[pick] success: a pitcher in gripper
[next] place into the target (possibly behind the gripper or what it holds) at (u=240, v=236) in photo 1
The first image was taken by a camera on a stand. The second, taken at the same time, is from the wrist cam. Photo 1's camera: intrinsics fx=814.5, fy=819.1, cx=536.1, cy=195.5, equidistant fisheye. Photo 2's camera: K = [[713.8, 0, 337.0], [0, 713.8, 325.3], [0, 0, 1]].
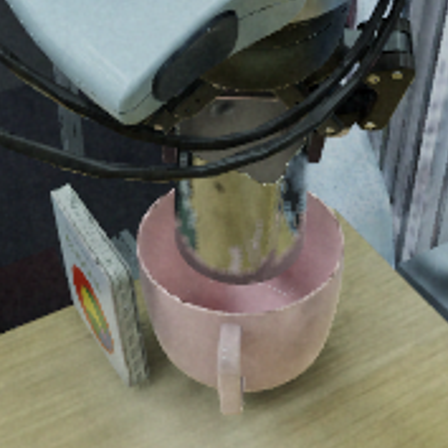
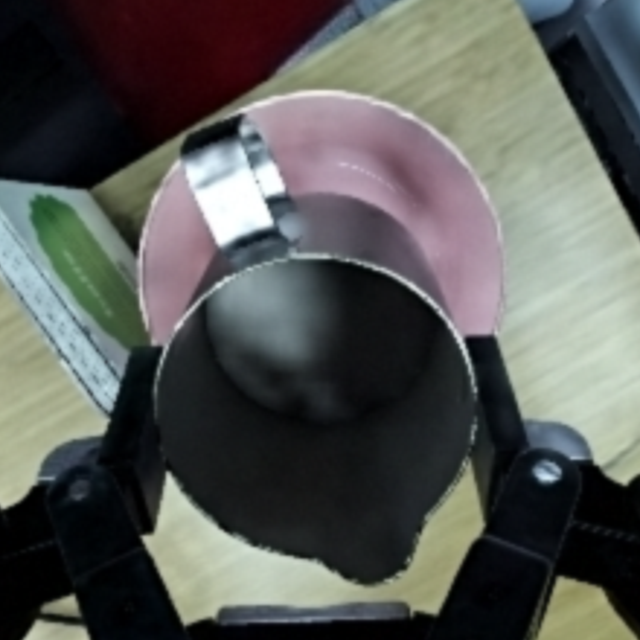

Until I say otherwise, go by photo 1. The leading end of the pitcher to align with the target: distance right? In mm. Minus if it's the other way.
0
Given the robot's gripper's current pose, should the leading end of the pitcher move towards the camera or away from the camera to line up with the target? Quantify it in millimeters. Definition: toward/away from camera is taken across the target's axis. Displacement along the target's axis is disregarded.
9 mm away
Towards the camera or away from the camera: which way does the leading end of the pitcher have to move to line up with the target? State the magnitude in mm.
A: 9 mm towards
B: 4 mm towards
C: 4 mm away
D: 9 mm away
D
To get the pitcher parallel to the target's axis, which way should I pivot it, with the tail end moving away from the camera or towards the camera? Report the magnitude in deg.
8° away
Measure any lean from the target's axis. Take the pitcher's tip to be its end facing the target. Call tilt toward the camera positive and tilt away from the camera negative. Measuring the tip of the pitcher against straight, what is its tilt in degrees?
-8°
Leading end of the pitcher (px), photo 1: (239, 230)
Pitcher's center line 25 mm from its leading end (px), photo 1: (240, 201)
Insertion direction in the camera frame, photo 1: [-0.23, 0.77, 0.59]
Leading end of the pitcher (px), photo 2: (321, 313)
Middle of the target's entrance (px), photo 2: (322, 281)
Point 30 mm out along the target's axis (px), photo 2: (319, 289)
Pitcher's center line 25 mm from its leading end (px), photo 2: (319, 335)
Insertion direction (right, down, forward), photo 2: [0.01, -0.14, 0.99]
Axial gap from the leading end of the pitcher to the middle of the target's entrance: 13 mm
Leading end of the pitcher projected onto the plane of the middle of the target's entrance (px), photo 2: (322, 308)
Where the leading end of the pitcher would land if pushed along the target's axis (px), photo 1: (240, 247)
